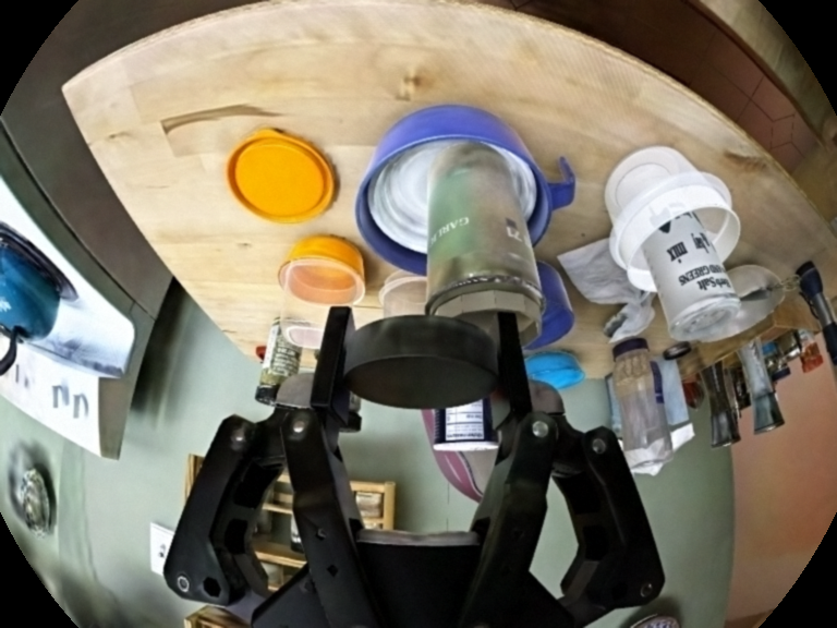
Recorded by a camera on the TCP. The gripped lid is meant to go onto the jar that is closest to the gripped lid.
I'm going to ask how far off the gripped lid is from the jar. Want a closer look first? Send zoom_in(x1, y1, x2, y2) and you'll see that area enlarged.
zoom_in(140, 128, 640, 628)
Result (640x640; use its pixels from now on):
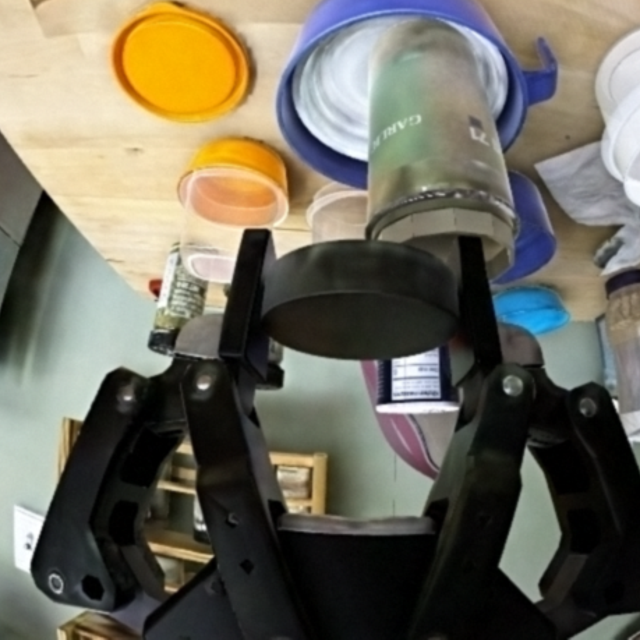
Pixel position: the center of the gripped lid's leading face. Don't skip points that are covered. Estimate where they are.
(360, 290)
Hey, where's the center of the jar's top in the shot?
(445, 267)
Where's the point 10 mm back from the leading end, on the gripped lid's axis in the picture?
(360, 325)
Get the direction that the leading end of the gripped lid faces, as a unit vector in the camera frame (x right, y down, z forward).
[0.02, -0.84, 0.54]
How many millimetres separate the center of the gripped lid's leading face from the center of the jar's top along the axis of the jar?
12 mm
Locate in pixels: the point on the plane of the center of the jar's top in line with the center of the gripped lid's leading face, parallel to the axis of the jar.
(361, 247)
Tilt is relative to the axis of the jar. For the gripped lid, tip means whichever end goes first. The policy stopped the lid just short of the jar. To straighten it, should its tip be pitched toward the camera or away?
Its tip should be pitched toward the camera.
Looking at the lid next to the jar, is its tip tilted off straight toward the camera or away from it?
Its tip is tilted off away from the camera.
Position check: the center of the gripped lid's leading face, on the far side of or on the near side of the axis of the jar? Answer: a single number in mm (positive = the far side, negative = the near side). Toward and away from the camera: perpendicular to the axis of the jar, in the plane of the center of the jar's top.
-15
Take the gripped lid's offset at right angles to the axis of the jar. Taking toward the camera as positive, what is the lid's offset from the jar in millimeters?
15 mm
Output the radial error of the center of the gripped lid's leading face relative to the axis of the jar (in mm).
28
